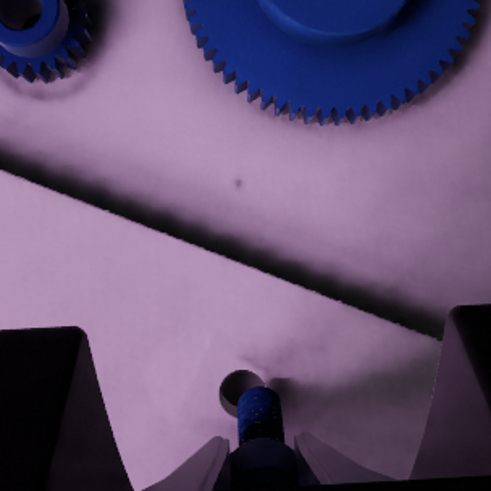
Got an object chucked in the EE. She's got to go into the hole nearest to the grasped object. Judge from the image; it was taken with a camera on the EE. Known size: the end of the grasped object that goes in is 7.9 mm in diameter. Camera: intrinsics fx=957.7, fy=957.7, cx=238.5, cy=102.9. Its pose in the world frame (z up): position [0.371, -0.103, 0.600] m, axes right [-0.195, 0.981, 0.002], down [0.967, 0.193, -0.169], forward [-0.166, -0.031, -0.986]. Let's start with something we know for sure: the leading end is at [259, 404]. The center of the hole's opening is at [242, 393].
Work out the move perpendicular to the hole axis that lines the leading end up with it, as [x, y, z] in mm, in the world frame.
[-0.6, -3.1, 0.0]
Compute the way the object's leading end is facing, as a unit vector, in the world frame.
[-0.39, -0.09, -0.92]
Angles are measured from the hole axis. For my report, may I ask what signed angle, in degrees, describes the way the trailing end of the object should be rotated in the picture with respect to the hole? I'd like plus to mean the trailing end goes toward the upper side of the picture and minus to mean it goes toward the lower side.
+23°
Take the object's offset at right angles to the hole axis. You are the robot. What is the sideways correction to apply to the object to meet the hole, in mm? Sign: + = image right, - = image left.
-2.9 mm
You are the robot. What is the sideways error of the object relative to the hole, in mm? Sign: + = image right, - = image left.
+2.9 mm
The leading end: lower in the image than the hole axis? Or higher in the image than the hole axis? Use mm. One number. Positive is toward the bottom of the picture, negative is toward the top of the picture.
1.2
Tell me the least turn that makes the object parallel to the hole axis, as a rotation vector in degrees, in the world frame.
[5, -23, 0]
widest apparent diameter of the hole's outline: 48 px
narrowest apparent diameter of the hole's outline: 46 px
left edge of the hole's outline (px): [219, 393]
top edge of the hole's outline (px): [242, 369]
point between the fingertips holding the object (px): [259, 456]
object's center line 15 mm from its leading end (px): [262, 452]
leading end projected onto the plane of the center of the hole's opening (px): [258, 400]
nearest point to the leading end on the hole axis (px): [243, 397]
